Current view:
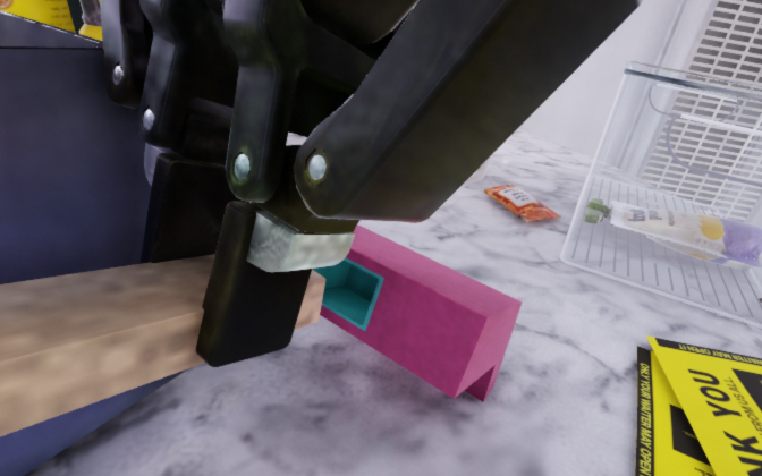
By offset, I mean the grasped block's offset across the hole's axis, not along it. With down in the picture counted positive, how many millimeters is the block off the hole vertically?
-3 mm

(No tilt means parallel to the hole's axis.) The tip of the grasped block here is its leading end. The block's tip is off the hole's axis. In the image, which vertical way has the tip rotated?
Up

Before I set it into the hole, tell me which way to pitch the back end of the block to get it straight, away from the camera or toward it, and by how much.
Toward the camera by 9.6°
